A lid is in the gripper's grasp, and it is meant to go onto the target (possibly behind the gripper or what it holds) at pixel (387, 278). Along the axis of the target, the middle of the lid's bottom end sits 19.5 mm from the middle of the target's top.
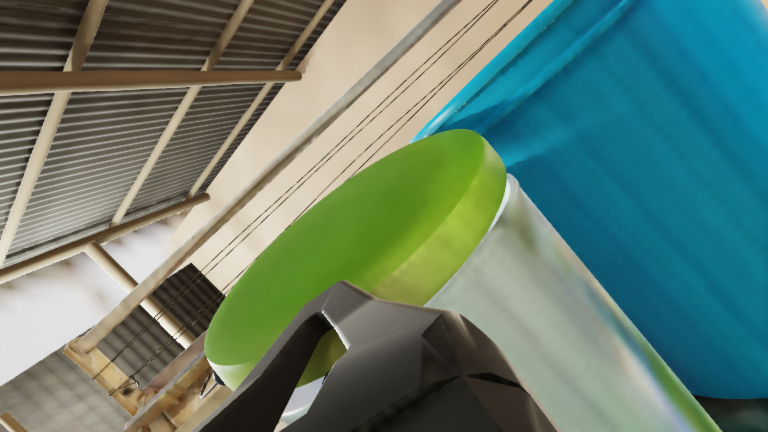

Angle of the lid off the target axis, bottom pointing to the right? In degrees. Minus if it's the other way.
-4
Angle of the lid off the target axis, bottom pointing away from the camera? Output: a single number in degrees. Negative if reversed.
15
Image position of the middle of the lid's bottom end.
(355, 247)
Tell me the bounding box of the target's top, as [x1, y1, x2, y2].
[268, 172, 515, 415]
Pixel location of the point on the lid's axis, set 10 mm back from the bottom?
(341, 230)
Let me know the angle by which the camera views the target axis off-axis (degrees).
79
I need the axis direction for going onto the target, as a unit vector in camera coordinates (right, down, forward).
[0.68, 0.72, 0.08]
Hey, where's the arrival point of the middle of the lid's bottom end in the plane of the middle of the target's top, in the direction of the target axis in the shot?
(386, 280)
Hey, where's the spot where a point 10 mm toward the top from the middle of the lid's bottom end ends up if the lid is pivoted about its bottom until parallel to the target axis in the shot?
(339, 230)
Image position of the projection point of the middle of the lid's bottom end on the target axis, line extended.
(356, 246)
